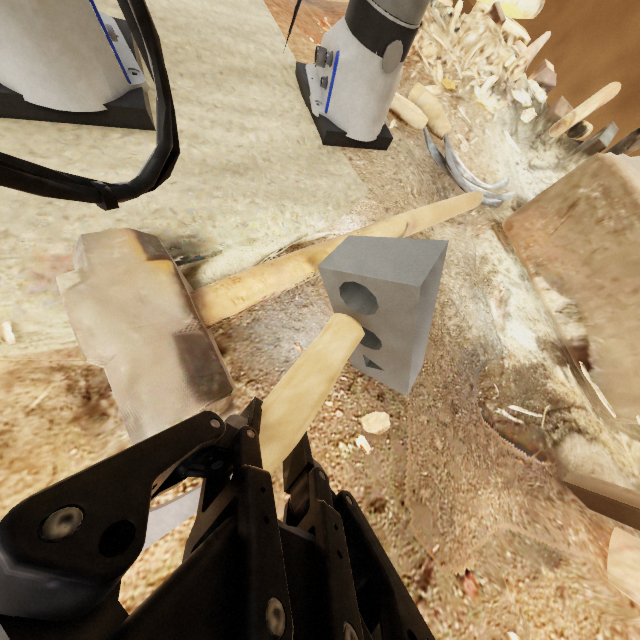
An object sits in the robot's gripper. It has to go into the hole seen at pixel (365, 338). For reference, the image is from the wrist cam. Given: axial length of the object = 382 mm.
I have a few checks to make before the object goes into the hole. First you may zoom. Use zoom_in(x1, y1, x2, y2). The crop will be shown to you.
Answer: zoom_in(200, 230, 430, 460)
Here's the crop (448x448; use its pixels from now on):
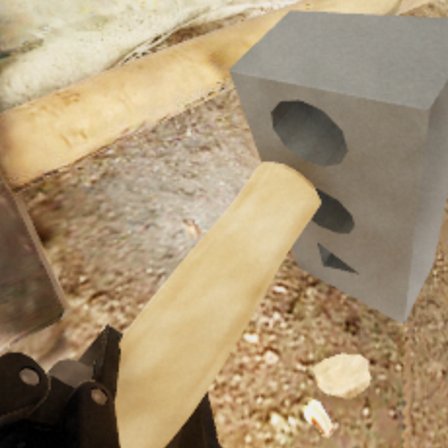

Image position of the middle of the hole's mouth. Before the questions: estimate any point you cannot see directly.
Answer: [322, 210]

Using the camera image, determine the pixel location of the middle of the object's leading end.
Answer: [290, 182]

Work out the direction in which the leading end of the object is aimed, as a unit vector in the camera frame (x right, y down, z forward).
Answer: [0.58, -0.75, 0.32]

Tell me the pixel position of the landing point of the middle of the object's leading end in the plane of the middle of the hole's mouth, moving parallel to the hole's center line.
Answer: [302, 168]

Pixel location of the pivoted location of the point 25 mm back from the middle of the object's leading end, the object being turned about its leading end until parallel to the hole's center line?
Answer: [258, 225]

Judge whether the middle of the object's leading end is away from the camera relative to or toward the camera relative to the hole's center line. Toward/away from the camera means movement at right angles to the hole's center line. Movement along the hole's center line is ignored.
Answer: Toward

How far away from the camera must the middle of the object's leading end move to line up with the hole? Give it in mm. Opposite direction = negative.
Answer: 23.3

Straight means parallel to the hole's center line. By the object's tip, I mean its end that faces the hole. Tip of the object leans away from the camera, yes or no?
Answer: No

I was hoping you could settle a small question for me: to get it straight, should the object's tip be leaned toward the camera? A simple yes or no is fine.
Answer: No

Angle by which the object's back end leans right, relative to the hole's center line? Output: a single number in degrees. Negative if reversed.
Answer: 2

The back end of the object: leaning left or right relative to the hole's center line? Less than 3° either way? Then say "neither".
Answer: neither
